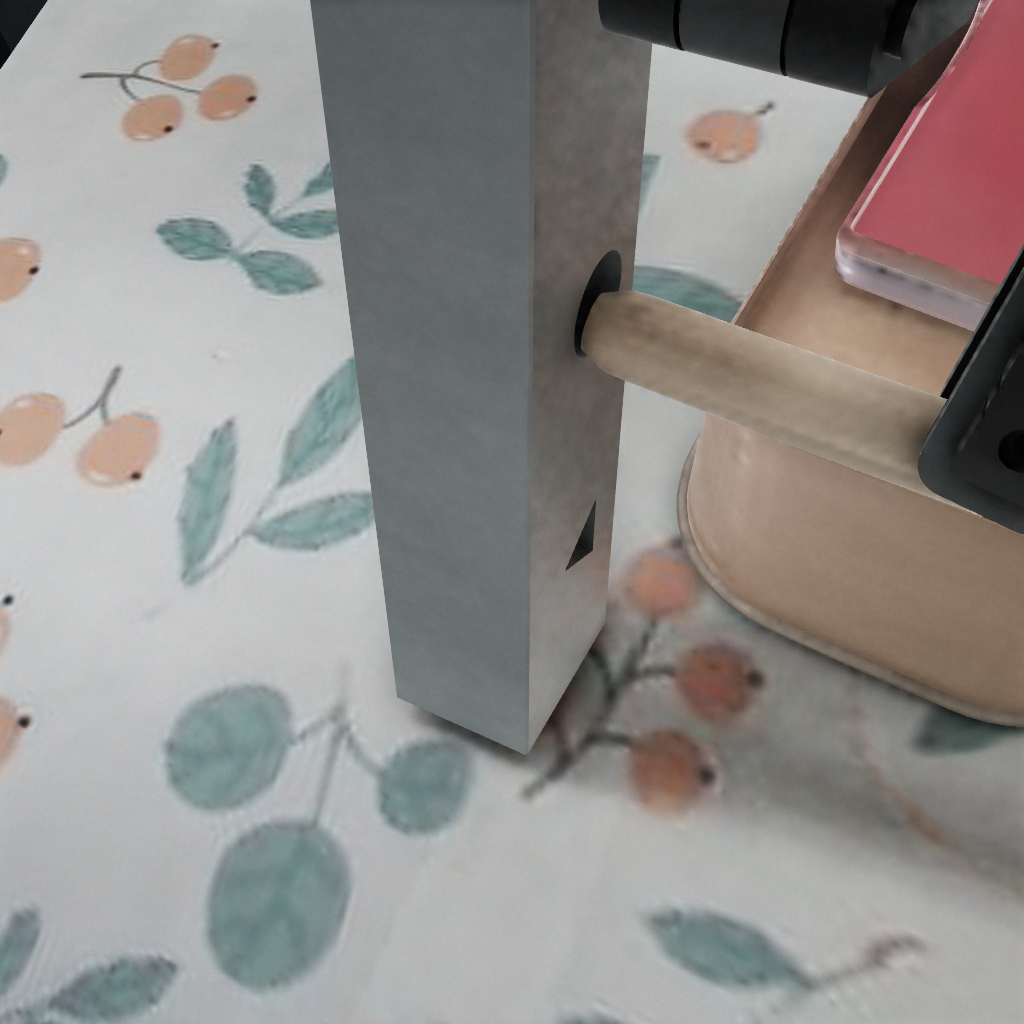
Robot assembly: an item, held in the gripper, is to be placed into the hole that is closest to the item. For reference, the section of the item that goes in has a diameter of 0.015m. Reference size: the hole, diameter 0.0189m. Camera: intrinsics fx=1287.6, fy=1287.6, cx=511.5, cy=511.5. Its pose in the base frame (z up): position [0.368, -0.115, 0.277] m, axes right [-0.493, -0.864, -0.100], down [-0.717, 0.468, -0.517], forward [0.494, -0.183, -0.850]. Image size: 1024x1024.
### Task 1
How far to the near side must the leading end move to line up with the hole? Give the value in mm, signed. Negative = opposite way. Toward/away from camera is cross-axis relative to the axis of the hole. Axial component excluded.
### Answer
-4
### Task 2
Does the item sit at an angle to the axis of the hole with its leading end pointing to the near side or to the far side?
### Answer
Near side
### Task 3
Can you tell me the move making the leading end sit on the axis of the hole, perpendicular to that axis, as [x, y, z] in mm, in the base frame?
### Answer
[2.5, -3.8, -1.1]
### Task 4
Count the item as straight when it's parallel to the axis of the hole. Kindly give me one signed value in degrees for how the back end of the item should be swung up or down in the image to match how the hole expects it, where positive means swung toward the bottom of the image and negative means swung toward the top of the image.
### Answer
-2°
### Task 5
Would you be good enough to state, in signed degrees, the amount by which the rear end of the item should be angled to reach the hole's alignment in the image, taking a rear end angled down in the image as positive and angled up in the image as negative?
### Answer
-2°
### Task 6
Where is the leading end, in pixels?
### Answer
(593, 321)
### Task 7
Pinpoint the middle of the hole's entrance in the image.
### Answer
(598, 304)
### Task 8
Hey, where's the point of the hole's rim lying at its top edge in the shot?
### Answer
(616, 250)
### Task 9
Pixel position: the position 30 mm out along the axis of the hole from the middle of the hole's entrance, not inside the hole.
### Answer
(766, 358)
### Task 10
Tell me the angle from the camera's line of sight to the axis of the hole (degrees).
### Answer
72 deg
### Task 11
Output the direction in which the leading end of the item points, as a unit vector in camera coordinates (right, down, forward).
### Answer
[-0.90, -0.37, 0.23]
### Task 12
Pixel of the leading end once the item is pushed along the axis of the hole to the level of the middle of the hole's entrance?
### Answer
(586, 319)
